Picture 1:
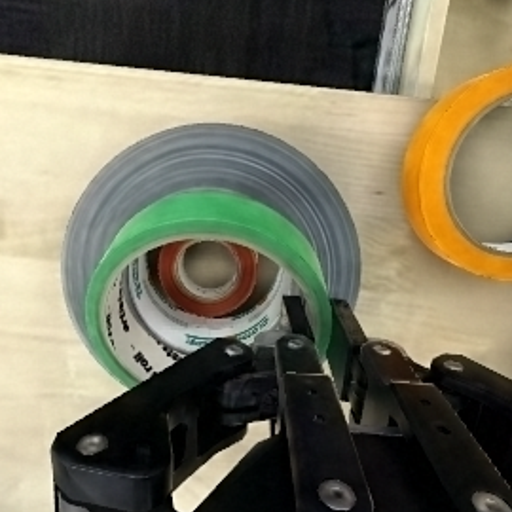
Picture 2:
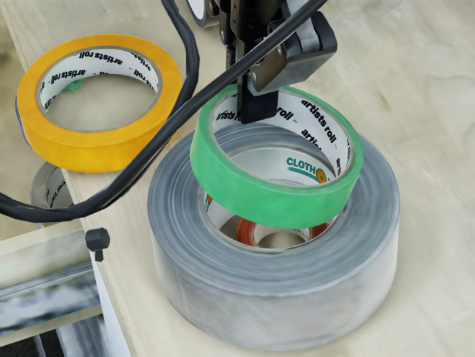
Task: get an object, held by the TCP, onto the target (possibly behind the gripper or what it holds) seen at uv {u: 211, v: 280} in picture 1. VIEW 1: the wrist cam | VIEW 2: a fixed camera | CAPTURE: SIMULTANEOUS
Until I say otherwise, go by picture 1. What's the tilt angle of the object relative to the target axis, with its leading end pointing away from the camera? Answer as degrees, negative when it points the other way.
-17

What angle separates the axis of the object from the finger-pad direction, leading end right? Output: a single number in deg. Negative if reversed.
0
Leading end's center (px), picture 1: [212, 292]
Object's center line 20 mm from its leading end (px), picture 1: [208, 322]
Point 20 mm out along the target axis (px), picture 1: [208, 293]
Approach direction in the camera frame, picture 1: [0.01, -0.23, 0.97]
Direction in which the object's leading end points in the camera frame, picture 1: [0.04, -0.50, 0.87]
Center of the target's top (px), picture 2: [272, 195]
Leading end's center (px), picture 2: [270, 169]
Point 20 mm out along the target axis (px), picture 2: [272, 170]
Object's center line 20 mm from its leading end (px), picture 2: [279, 141]
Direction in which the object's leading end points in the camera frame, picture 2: [-0.24, 0.72, 0.65]
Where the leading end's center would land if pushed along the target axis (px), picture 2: [270, 193]
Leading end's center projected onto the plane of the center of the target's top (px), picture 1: [215, 279]

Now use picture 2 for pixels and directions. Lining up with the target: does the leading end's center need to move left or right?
Right
